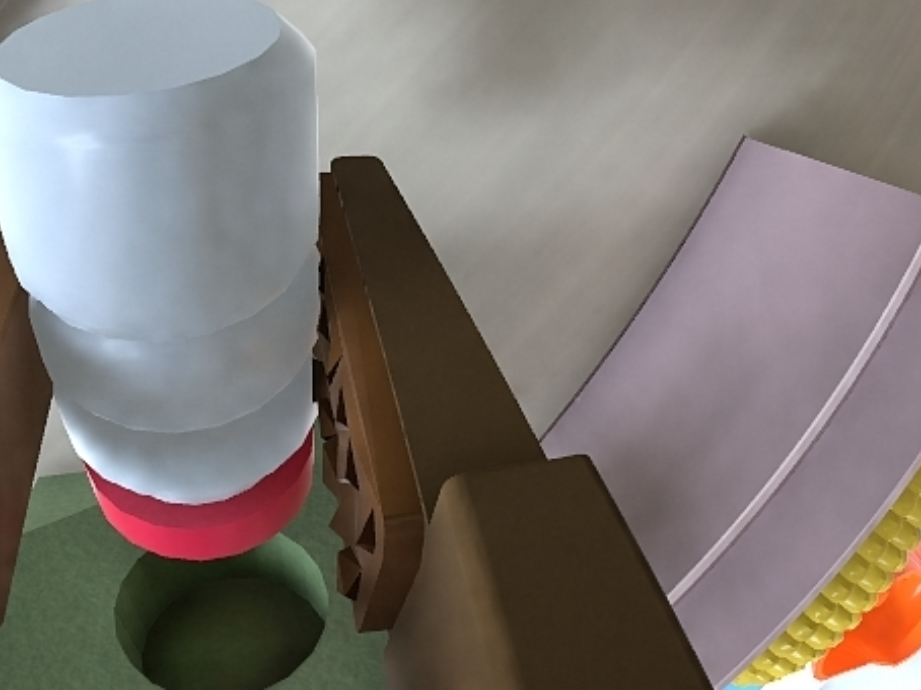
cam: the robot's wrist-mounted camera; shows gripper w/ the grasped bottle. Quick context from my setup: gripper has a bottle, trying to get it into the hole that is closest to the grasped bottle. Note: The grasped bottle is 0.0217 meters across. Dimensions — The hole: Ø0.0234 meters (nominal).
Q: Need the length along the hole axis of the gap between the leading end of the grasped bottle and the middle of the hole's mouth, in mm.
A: 18.7 mm
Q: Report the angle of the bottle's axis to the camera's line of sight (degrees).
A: 36 deg
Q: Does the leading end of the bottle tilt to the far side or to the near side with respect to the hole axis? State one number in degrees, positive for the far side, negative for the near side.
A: 3
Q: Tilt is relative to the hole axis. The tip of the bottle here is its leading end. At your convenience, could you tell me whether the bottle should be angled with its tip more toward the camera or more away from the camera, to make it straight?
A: Toward
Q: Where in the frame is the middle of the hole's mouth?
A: (219, 605)
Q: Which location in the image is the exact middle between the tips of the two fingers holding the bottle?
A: (180, 233)
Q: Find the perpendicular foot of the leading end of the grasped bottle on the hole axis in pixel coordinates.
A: (191, 516)
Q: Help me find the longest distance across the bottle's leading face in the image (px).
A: 218 px
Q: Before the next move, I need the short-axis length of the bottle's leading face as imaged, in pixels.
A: 170 px
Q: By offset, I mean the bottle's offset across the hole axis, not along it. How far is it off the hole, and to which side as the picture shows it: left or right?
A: 2.2 mm to the right
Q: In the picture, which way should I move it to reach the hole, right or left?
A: left
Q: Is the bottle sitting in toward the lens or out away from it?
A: out
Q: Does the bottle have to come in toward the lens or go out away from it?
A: in
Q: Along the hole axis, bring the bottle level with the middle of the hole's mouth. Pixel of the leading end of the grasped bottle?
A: (228, 566)
